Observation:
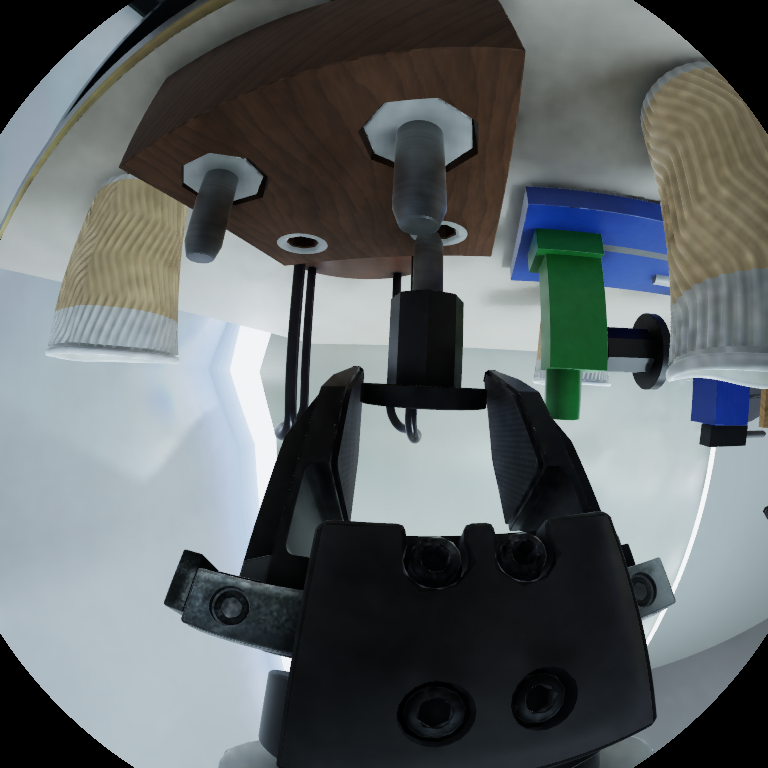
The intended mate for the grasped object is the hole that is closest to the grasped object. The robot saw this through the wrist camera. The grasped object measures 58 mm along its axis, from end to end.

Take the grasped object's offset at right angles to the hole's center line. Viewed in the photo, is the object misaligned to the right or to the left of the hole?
Left

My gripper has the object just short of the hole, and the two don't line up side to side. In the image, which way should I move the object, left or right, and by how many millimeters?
Right, 3.5 mm

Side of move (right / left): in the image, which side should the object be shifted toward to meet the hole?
Right
